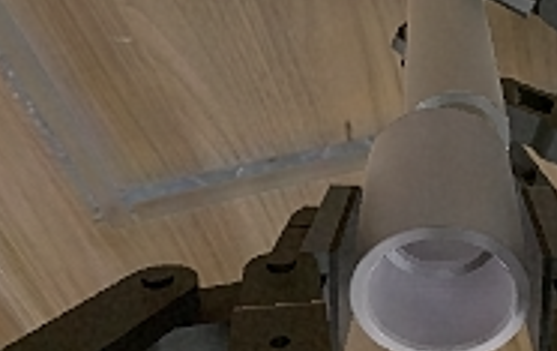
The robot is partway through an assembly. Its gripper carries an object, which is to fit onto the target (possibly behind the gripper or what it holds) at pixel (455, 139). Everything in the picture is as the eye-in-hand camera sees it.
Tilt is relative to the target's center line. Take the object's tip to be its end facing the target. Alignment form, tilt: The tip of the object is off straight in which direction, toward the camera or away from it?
The tip is off straight by 1.8° away from the camera.
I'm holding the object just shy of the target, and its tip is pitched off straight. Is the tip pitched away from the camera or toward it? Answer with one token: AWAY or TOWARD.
AWAY
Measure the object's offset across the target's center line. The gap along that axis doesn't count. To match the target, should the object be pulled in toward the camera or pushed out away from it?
Pulled in
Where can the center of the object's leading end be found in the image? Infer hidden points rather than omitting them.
(438, 168)
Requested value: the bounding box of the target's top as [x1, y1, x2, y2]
[402, 92, 509, 183]
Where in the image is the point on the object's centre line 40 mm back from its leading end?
(439, 285)
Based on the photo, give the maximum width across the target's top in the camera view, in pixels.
108 px
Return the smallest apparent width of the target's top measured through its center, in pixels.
90 px
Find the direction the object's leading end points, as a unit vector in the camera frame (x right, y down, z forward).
[0.05, -0.49, 0.87]
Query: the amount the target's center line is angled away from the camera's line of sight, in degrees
32.8 degrees
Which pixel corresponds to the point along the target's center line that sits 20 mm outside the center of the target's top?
(459, 187)
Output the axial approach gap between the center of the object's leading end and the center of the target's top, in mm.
10.2 mm
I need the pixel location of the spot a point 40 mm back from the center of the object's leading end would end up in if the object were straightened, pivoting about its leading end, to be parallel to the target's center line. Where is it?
(442, 289)
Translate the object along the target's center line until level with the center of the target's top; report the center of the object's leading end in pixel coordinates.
(437, 145)
